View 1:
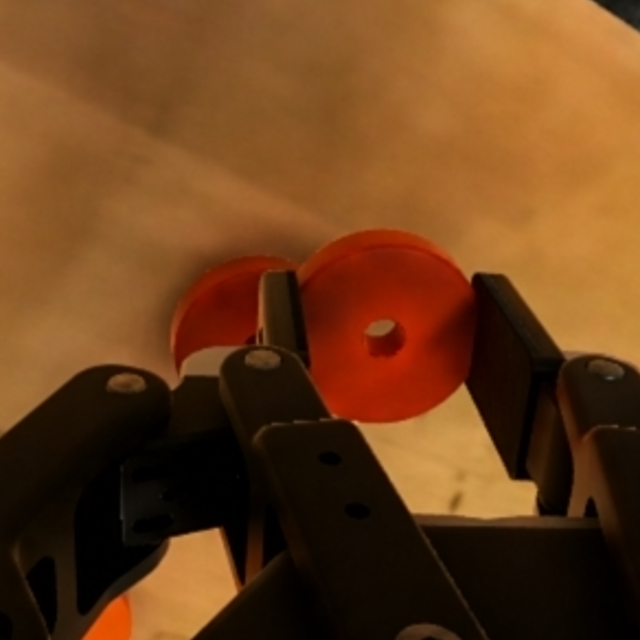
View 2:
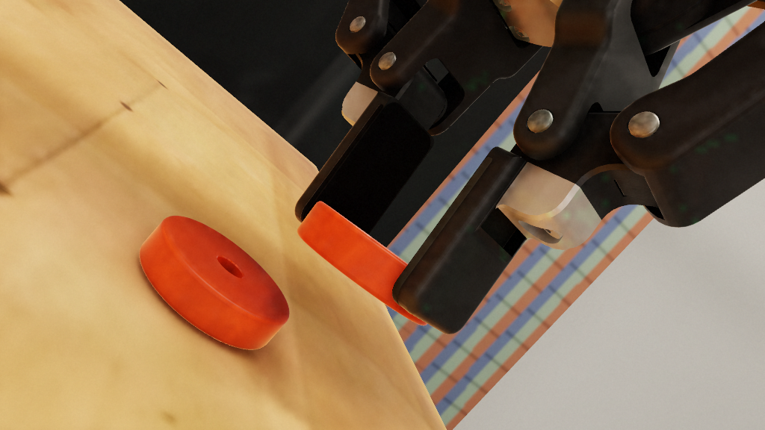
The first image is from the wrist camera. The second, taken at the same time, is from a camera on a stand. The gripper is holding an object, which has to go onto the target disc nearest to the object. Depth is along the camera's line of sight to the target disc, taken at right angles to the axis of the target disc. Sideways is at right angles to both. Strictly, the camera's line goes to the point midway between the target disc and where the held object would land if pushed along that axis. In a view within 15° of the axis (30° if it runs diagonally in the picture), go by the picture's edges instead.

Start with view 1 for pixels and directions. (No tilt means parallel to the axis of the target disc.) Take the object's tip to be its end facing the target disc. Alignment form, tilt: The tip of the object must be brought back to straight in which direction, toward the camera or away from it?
The tip must be brought back 4.8° toward the camera.

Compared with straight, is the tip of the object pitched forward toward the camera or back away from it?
The tip is pitched back away from the camera.

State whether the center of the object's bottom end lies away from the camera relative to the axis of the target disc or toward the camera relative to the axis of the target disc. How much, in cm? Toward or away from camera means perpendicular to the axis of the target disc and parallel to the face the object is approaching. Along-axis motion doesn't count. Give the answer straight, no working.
0.53 cm toward

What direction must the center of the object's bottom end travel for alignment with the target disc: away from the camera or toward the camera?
Away

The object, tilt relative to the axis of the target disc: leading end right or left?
Right
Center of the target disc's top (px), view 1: (260, 349)
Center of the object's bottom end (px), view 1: (376, 317)
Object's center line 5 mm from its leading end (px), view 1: (380, 328)
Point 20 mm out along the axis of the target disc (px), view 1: (278, 397)
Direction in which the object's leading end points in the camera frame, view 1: [-0.03, -0.36, 0.93]
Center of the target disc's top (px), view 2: (230, 266)
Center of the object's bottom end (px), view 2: (360, 278)
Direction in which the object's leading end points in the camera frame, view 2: [-0.59, 0.81, -0.03]
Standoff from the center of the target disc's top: 1.87 cm
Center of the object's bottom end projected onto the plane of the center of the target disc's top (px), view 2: (307, 337)
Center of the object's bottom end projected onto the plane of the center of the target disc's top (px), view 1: (351, 279)

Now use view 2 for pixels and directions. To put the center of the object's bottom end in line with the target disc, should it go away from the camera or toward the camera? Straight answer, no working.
Away

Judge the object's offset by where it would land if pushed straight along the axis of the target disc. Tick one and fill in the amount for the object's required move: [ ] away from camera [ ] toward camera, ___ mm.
Away from camera, 2.2 mm
